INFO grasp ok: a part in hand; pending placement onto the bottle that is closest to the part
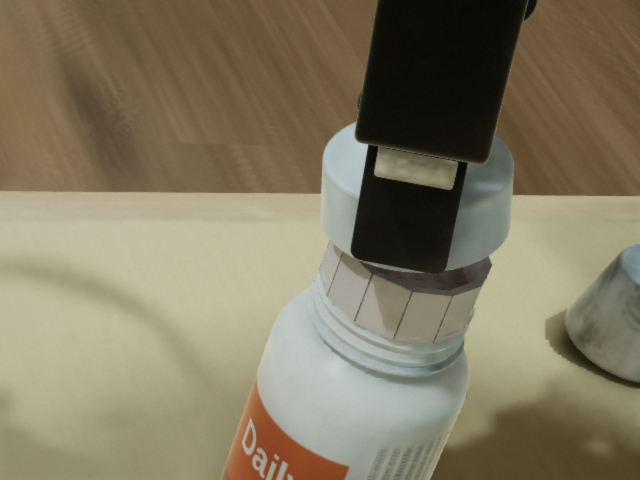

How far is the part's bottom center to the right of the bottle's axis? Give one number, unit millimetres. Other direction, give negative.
-2

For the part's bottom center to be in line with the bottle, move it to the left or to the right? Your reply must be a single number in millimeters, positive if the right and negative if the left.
2

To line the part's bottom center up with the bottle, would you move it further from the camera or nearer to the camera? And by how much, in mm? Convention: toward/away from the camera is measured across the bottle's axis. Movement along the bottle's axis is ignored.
further, 1 mm

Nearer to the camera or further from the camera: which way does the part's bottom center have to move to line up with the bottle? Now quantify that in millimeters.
further, 1 mm

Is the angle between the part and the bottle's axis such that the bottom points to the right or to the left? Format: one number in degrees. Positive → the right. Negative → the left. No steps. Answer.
15

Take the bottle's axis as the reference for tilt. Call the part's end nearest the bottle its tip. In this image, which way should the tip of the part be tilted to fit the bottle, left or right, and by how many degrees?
Left, 15 degrees
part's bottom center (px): (415, 219)
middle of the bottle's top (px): (414, 243)
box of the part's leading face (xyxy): [320, 169, 509, 273]
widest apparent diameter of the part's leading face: 189 px
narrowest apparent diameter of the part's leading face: 103 px
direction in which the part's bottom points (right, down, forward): [-0.01, 0.83, 0.55]
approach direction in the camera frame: [-0.28, 0.78, 0.56]
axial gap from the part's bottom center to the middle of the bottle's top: 7 mm
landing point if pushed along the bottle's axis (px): (406, 242)
